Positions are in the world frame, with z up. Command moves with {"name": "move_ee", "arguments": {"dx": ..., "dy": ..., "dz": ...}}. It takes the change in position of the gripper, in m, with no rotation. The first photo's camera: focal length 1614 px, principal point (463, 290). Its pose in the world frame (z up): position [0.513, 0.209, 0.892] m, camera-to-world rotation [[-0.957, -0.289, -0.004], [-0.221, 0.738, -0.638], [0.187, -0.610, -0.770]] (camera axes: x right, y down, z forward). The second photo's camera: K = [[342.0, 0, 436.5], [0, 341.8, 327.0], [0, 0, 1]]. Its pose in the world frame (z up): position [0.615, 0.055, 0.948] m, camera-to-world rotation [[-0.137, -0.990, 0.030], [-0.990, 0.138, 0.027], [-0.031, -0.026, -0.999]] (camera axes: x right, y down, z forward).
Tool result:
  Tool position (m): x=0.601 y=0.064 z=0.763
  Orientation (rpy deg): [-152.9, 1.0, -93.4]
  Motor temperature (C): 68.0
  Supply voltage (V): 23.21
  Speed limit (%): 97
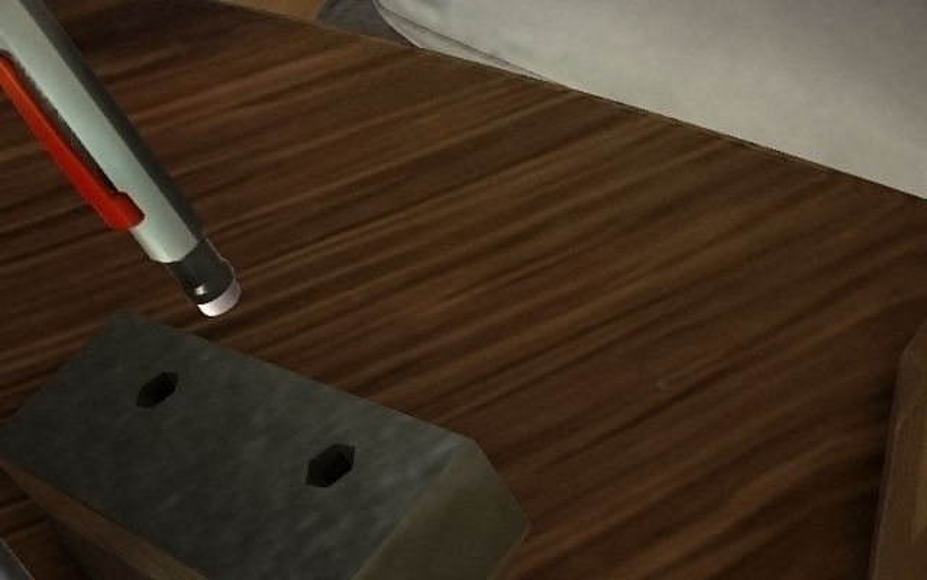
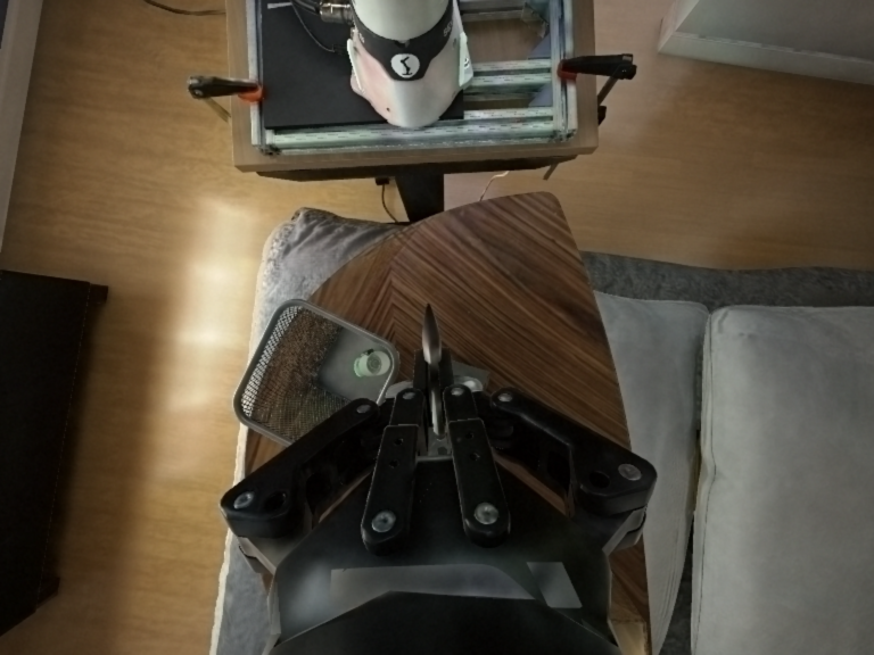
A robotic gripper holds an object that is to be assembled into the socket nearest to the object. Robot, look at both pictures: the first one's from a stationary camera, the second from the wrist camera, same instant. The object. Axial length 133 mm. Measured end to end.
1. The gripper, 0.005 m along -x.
{"name": "move_ee", "arguments": {"dx": -0.005, "dy": 0.000, "dz": 0.000}}

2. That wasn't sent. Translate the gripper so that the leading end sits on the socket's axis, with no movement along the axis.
{"name": "move_ee", "arguments": {"dx": 0.002, "dy": 0.000, "dz": -0.002}}

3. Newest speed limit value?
97%
